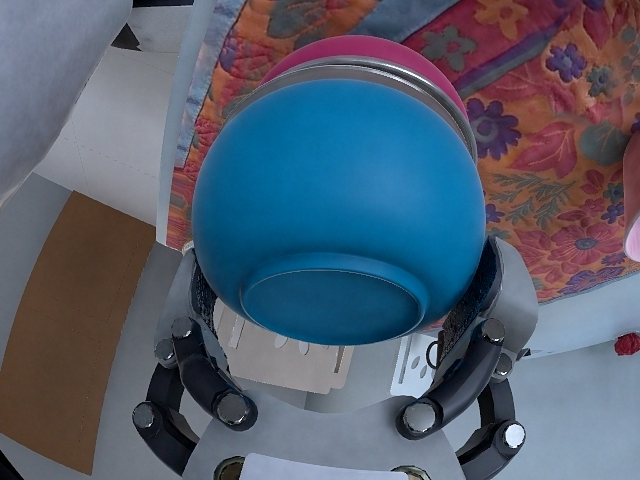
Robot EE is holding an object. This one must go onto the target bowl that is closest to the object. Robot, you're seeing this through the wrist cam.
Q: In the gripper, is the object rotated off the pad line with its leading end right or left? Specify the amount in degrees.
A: 1.5° right
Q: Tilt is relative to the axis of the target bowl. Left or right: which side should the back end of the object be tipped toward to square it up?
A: Left
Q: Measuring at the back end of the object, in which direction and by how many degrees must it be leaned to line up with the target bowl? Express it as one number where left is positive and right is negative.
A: +3.9°
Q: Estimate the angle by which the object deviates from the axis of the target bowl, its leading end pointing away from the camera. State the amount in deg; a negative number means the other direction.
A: +8.9
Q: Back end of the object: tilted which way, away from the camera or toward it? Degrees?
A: Toward the camera, 8.9°
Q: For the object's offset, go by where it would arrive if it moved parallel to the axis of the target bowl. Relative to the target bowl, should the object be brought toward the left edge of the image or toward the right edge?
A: It should be brought toward the right edge.
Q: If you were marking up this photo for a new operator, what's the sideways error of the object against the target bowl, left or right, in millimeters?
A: Left, 4.9 mm
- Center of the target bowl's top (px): (353, 173)
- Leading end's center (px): (340, 192)
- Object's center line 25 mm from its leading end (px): (337, 234)
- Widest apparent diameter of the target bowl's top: 245 px
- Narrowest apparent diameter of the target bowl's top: 174 px
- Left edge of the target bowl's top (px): (235, 159)
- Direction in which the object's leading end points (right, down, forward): [0.09, -0.78, 0.62]
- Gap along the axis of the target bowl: 13.8 mm
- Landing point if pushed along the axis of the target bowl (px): (343, 171)
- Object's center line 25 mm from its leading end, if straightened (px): (332, 238)
